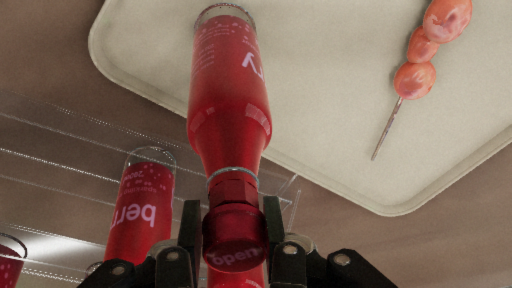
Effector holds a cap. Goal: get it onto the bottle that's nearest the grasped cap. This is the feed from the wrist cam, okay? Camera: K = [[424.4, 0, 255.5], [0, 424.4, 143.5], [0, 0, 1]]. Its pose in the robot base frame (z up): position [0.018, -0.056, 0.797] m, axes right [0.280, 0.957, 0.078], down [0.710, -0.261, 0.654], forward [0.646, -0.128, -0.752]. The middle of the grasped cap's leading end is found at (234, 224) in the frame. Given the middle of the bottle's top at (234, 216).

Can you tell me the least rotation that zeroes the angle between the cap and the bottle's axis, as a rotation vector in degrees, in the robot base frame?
[-1, -1, 0]

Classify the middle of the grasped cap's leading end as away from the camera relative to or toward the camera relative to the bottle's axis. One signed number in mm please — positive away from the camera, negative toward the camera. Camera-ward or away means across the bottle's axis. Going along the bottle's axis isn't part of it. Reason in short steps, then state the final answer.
Leading end at (234, 224), bottle at (234, 216)
Gap along the axis ≈ 2.9 mm
Pushed straight on, it lands at (234, 219)
Its miss has a component of 2.4 px away from the camera
Scale that way ≈ 1.4 px/mm
Offset = 2.4 / 1.4 = 1.7 mm
Answer: 1.7

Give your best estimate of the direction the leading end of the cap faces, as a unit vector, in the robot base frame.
[-0.01, 0.02, -1.00]

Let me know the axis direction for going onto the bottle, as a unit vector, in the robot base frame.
[0.00, 0.00, -1.00]

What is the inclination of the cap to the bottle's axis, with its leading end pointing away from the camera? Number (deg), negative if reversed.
-1

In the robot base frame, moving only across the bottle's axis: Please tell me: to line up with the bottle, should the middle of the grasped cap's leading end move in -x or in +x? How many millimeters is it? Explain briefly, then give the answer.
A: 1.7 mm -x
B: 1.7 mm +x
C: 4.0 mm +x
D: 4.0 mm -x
Move right ≈ 0.1 mm, along [0.28, 0.96, 0.00]
Move away from the camera ≈ -1.8 mm, along [0.96, -0.28, 0.00]
x: 0.1 × 0.28 + -1.8 × 0.96 = -1.7 mm
Answer: A

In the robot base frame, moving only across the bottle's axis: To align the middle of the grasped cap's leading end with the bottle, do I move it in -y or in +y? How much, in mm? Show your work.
Move right ≈ 0.1 mm, along [0.28, 0.96, 0.00]
Move away from the camera ≈ -1.8 mm, along [0.96, -0.28, 0.00]
y: 0.1 × 0.96 + -1.8 × -0.28 = 0.6 mm
Answer: +y, 0.6 mm
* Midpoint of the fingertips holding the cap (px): (234, 218)
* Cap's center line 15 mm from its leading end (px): (235, 252)
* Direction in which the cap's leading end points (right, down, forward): [-0.06, -0.67, 0.74]
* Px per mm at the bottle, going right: 2.2
